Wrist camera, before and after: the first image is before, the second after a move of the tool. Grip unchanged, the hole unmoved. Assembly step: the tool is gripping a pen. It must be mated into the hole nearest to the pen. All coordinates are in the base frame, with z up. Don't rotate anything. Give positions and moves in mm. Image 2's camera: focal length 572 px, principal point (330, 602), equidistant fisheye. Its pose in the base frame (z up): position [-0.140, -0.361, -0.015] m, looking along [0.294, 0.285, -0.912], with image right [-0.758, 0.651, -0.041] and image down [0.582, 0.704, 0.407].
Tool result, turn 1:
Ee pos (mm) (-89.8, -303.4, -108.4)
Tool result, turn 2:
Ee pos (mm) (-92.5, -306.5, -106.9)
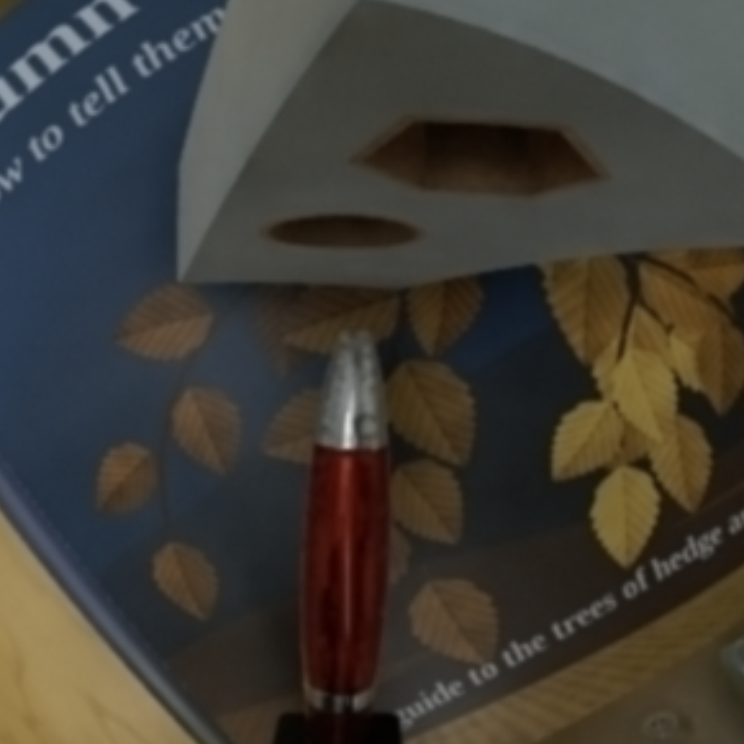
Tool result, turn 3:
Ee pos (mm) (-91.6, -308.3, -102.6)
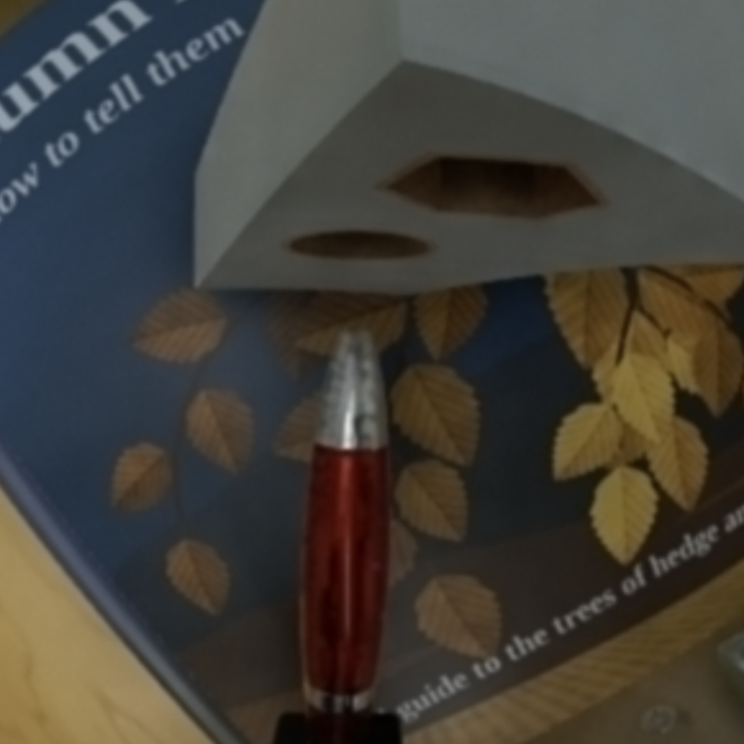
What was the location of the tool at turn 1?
(-89.8, -303.4, -108.4)
